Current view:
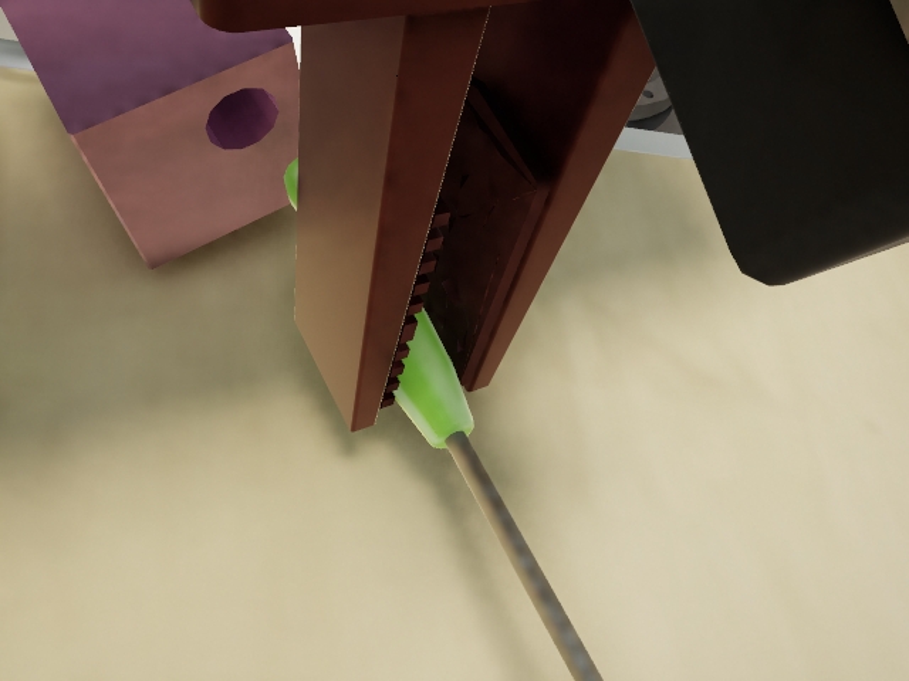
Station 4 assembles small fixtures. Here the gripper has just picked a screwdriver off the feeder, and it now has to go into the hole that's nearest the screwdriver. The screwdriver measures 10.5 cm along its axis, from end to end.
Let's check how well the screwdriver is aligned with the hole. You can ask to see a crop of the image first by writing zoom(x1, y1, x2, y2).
zoom(170, 0, 430, 260)
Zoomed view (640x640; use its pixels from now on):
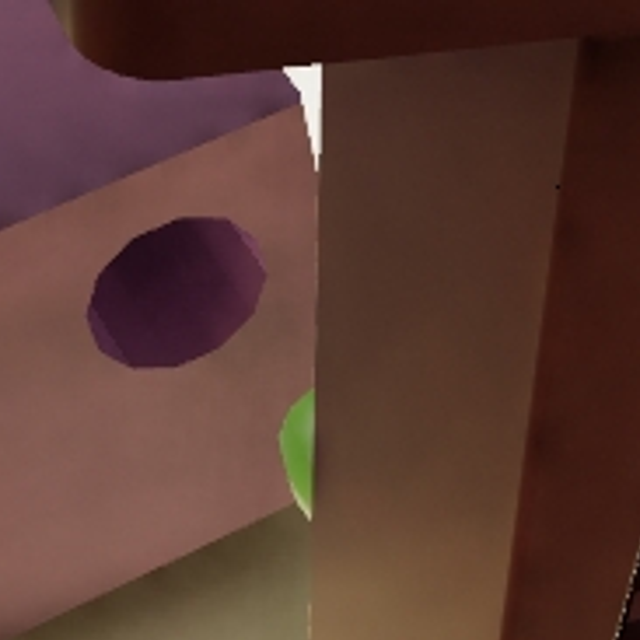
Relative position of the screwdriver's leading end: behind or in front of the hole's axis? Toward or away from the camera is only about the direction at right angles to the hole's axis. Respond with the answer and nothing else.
Behind
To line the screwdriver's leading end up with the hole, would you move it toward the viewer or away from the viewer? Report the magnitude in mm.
Toward, 10.6 mm
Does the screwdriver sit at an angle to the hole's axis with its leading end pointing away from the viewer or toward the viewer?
Away
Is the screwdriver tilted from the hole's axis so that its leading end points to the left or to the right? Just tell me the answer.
Right
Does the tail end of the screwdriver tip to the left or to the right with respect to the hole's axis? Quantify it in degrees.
Left, 4°
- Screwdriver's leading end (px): (336, 420)
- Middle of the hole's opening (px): (178, 295)
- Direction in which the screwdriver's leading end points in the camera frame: [-0.45, -0.77, 0.45]
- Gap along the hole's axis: 7.4 mm
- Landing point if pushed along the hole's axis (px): (289, 350)
